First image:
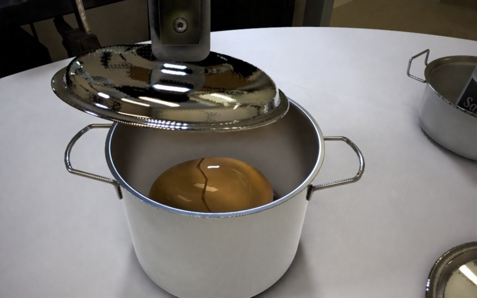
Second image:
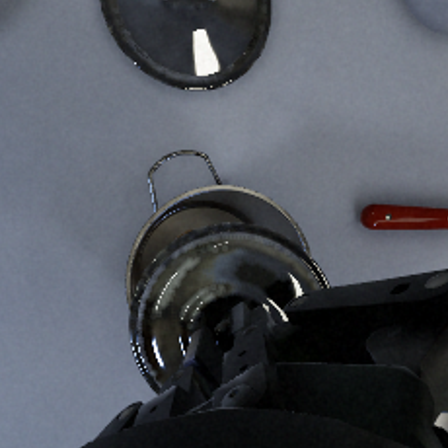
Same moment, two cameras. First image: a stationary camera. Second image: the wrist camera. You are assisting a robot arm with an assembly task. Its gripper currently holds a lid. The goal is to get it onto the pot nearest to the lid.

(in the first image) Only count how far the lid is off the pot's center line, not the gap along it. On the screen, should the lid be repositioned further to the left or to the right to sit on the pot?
It should be repositioned further to the right.
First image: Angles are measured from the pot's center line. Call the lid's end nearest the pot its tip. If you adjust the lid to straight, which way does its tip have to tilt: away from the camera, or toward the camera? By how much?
Away from the camera, 14 degrees
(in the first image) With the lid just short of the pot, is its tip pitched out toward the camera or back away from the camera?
Out toward the camera
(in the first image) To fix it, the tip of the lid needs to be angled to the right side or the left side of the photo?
It needs to be angled to the right side.
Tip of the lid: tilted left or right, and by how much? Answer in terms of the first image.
Left by 8°
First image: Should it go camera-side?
Yes.
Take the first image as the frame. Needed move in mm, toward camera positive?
9 mm
